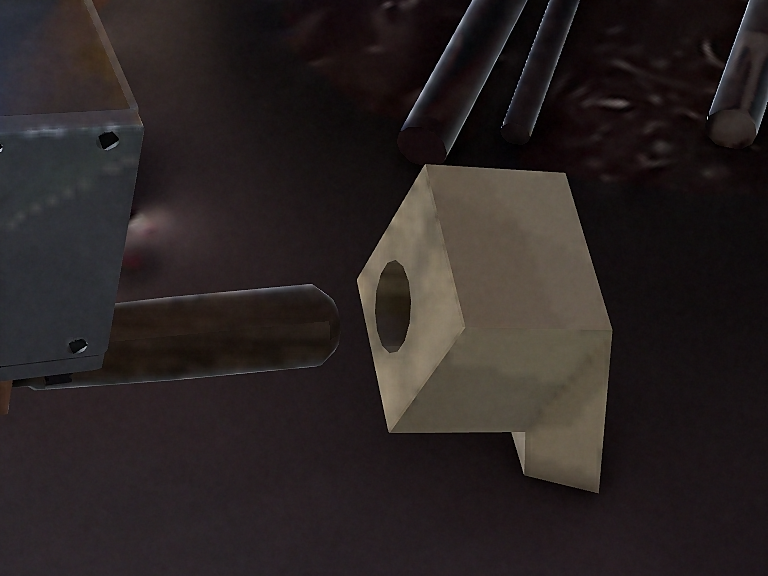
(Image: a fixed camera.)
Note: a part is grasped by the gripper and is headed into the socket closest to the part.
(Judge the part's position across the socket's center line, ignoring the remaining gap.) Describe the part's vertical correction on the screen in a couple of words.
Move it up
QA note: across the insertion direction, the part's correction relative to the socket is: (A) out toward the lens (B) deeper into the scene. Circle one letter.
A
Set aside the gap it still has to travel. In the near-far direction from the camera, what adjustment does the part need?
Move it nearer the camera.
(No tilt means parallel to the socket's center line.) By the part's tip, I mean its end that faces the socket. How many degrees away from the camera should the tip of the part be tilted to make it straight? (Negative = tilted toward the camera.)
-3°
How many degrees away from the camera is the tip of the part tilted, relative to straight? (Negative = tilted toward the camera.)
3°
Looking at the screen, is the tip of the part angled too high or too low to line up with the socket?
Too high
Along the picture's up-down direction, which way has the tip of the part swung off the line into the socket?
Upward
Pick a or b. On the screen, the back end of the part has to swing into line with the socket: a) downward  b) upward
b
